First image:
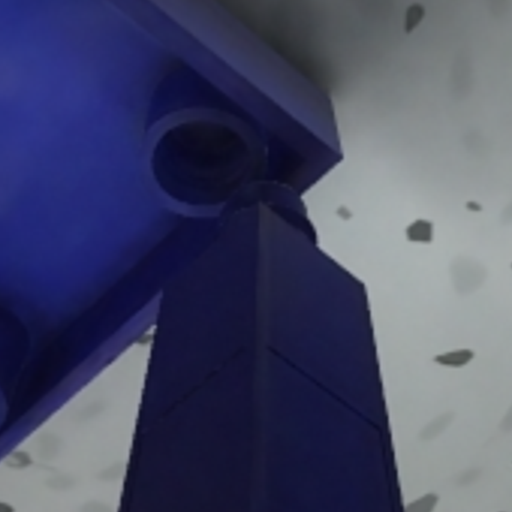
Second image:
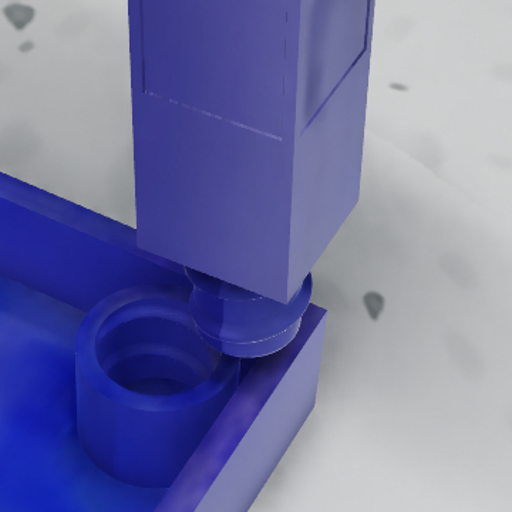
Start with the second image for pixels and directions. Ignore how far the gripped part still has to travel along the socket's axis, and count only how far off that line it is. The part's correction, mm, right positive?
-17 mm
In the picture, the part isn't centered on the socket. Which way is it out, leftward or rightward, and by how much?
Rightward, 17 mm
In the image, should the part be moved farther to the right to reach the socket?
No
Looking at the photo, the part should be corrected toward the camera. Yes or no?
No
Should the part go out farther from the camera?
Yes
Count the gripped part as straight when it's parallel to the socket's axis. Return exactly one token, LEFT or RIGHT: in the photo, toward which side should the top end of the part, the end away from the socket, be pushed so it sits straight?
RIGHT
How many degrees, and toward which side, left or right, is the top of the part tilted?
2.3 degrees, left
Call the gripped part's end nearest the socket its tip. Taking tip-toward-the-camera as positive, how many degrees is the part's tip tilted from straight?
2.0 degrees
